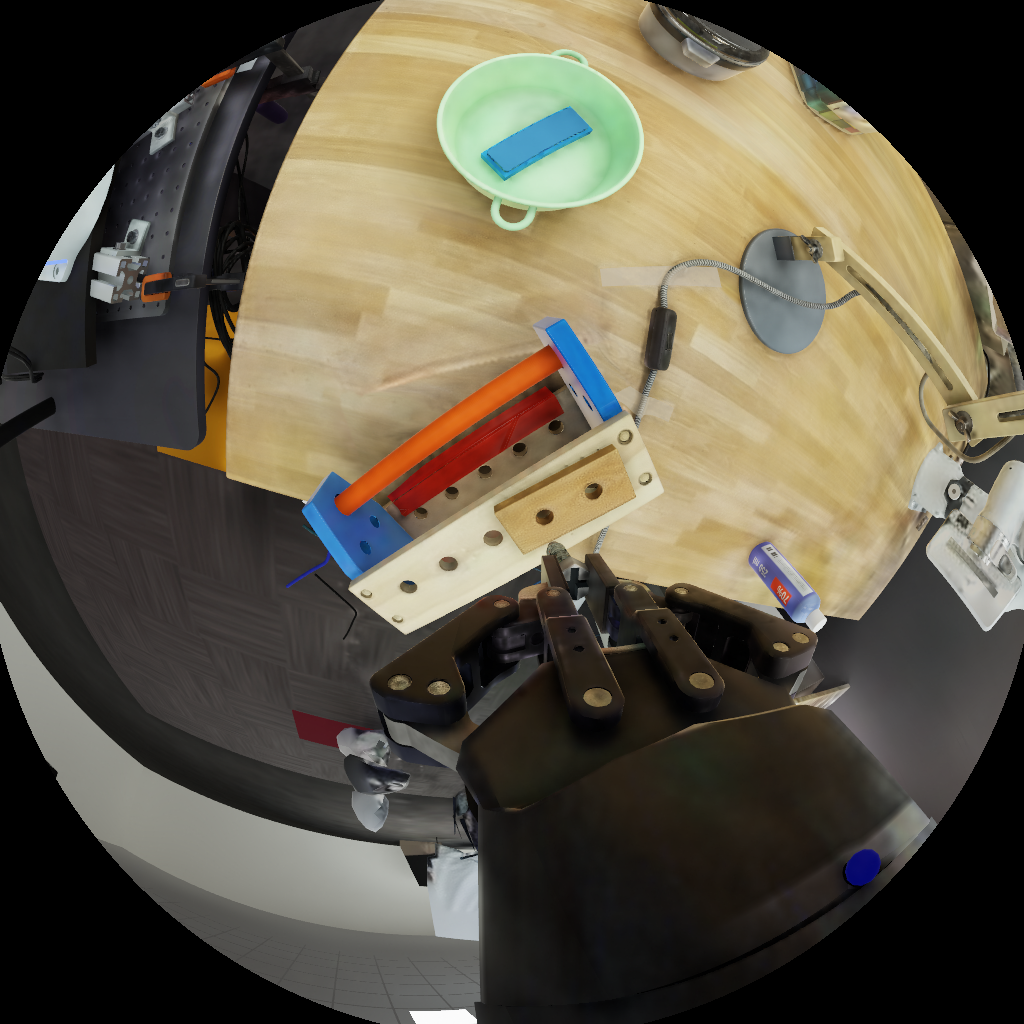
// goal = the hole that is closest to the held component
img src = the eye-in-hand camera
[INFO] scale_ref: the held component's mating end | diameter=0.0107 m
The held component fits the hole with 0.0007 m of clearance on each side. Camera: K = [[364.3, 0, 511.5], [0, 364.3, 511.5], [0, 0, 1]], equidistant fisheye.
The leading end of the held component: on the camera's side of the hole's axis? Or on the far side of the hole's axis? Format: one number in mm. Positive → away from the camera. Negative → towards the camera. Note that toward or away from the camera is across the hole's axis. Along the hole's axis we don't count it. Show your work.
Leading end at [553, 546], hole at [544, 517]
Gap along the axis ≈ 35.2 mm
Pushed straight in, it lands at [542, 514]
Its miss has a component of 3.6 px towards the camera
Scale that way ≈ 1.25 px/mm
Offset = 3.6 / 1.25 = 2.9 mm
=> -2.9
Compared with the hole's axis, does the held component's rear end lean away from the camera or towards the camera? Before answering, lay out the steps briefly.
Leading end at [553, 546]
50 mm back along its center line: [573, 583]
If it were straight, that would be at [573, 609]
The difference has a component of 21.5 px towards the camera
At about 1.42 px/mm, that's 21.5 / 1.42 = 15.1 mm
Its rear end leans asin(15.1 / 50) = 18° that way, so its leading end points away from the camera
=> Towards
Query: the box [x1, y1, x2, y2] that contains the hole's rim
[535, 509, 553, 525]
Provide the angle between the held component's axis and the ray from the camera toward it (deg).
22°
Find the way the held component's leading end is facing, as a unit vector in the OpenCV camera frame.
[-0.08, -0.24, 0.97]
